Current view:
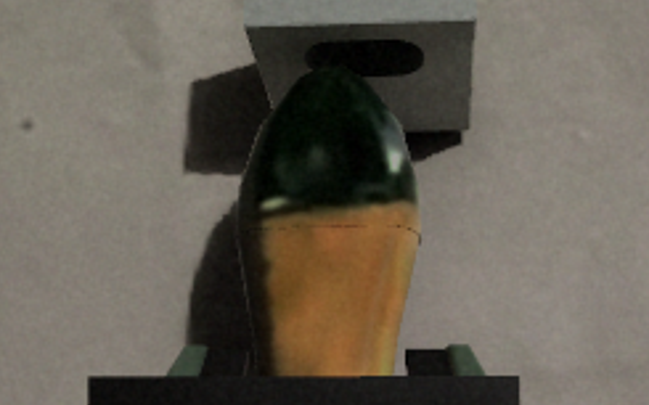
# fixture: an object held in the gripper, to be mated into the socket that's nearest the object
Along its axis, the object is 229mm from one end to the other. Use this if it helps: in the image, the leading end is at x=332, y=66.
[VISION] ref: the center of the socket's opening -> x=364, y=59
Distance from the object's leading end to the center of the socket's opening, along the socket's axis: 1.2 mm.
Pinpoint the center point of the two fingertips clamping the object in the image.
x=327, y=403
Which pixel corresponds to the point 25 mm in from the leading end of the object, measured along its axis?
x=329, y=169
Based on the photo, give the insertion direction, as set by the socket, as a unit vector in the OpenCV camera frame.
[0.02, -0.95, 0.30]
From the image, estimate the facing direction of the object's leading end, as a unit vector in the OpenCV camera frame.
[0.01, -0.93, 0.36]
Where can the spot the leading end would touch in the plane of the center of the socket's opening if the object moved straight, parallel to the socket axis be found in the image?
x=332, y=61
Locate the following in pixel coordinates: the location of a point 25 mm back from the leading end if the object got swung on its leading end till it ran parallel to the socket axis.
x=328, y=173
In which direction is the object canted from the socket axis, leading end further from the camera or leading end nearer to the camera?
further
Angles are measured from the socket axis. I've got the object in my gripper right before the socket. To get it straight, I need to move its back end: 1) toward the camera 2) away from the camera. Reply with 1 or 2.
2
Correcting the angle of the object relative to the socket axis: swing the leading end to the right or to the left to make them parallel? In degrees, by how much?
1° right
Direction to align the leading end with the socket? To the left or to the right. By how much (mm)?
7 mm right
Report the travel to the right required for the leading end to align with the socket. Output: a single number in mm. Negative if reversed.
+7
